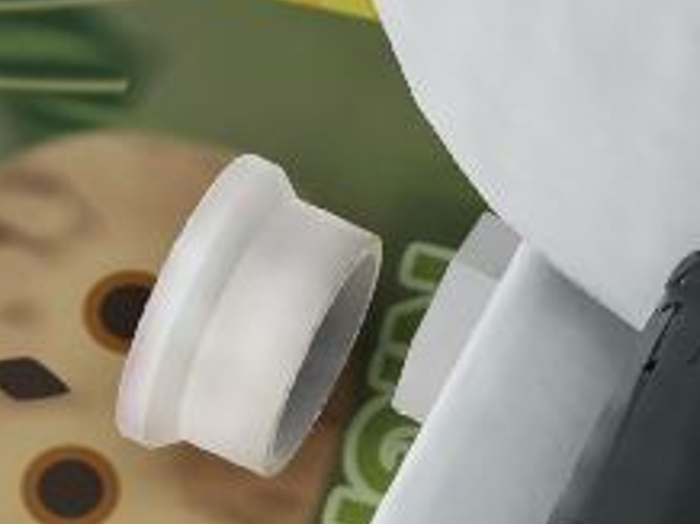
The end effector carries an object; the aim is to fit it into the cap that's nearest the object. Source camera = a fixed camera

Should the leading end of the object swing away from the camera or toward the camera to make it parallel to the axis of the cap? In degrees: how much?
0.0°
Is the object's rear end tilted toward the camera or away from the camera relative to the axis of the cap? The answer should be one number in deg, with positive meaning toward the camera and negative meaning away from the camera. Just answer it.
0.0
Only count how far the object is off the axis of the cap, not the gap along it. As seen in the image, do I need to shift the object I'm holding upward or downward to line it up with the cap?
downward
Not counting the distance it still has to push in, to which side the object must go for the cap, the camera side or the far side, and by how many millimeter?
To the far side, 10 mm.
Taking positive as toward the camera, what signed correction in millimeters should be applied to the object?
-10 mm
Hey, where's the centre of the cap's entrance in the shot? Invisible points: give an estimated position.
(325, 358)
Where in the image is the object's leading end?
(441, 313)
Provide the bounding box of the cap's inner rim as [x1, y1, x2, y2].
[272, 252, 376, 463]
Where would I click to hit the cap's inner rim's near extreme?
(306, 351)
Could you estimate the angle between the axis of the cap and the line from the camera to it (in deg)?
80.7°
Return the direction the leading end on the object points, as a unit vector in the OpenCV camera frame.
[-0.87, -0.42, 0.25]
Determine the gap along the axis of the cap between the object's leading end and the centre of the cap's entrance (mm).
11 mm
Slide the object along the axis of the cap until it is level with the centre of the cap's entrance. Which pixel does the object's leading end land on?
(348, 271)
